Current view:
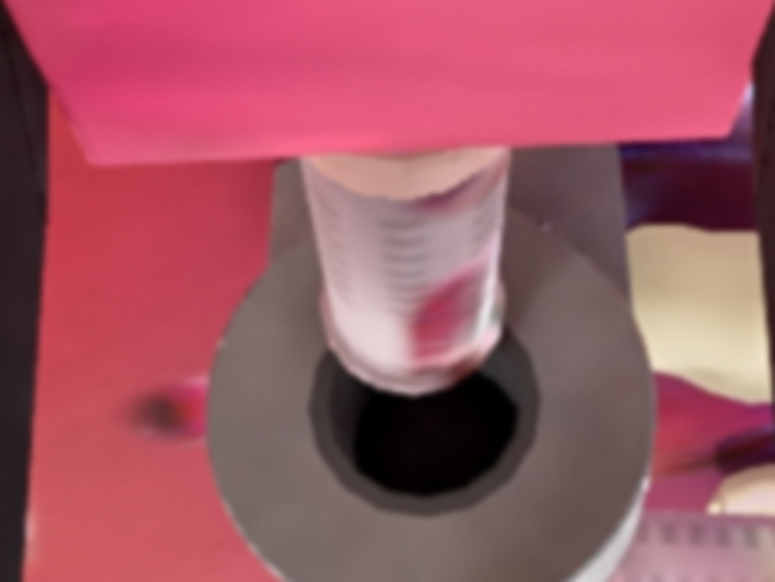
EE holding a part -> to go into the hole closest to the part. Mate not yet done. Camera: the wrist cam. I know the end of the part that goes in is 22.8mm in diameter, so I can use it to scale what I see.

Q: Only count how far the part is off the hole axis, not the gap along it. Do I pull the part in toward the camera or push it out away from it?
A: Pull it in toward the camera, 11.6 mm.
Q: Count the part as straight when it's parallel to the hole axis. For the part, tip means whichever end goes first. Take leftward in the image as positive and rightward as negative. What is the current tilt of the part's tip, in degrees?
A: 5°
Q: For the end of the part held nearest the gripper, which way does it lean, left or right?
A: right
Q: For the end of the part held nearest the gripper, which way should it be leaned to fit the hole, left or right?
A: left
